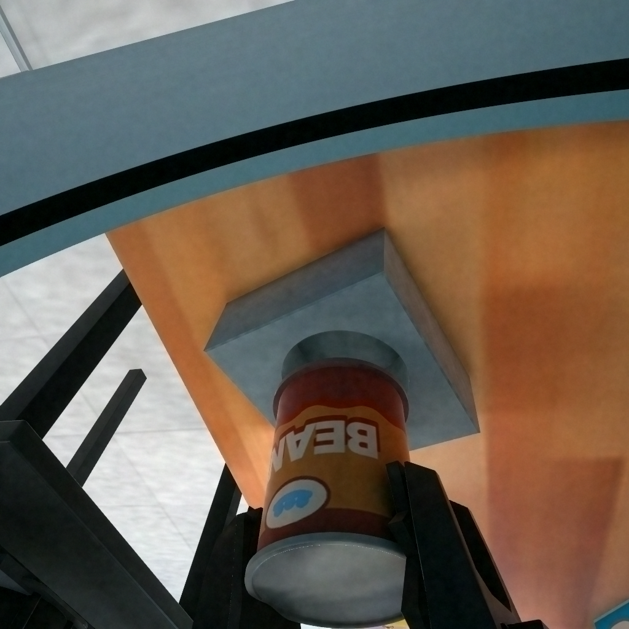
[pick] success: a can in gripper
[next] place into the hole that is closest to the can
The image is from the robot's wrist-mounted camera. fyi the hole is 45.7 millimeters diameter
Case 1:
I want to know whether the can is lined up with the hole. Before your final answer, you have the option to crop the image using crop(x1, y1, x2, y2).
crop(150, 239, 540, 629)
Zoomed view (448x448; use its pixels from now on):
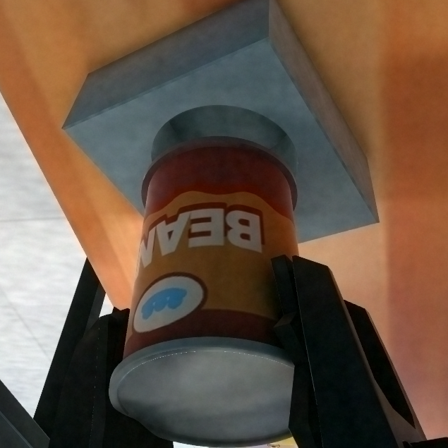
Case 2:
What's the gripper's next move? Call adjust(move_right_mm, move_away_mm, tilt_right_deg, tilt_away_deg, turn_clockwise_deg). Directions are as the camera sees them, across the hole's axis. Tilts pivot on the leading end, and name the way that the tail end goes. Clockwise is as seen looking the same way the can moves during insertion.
adjust(0.4, -0.1, -5, 0, 0)
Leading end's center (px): (218, 193)
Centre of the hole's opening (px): (223, 162)
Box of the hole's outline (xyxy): [151, 105, 297, 211]
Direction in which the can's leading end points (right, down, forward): [0.05, -0.59, 0.80]
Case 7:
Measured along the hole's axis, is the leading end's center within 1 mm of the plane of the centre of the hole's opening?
No
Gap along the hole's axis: 1.29 cm
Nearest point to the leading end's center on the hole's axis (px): (220, 193)
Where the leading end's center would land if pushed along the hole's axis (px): (222, 162)
